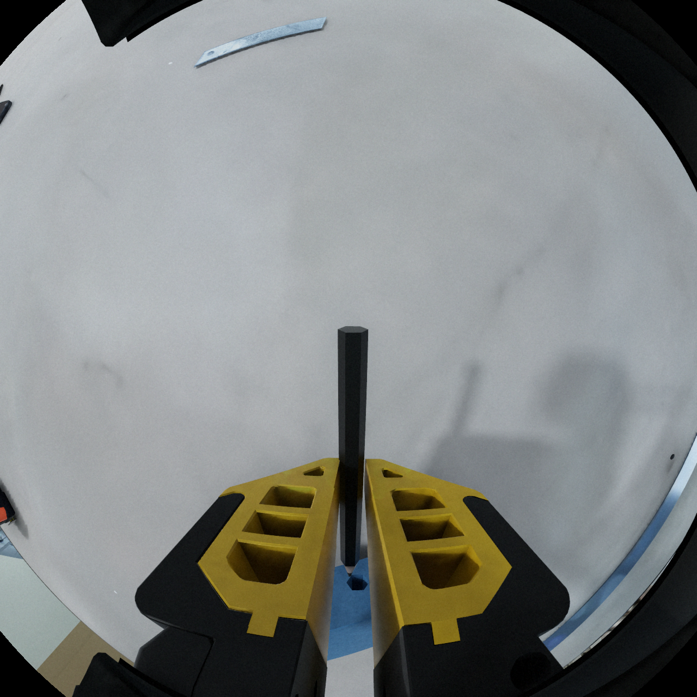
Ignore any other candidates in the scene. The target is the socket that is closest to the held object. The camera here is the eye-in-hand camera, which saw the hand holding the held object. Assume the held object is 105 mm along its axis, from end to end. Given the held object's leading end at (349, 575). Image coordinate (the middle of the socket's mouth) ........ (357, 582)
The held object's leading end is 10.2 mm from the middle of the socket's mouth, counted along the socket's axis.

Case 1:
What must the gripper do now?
Move the held object 3.6 mm to the right and 2.3 mm away from the viewer. Then slide it straight in.
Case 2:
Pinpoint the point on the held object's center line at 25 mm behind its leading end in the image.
(350, 543)
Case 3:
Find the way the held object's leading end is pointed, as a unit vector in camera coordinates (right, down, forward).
[-0.01, 0.95, 0.30]
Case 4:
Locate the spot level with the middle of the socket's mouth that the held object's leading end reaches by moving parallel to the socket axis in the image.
(349, 586)
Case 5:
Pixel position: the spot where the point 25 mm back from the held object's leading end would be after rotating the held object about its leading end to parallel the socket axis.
(349, 543)
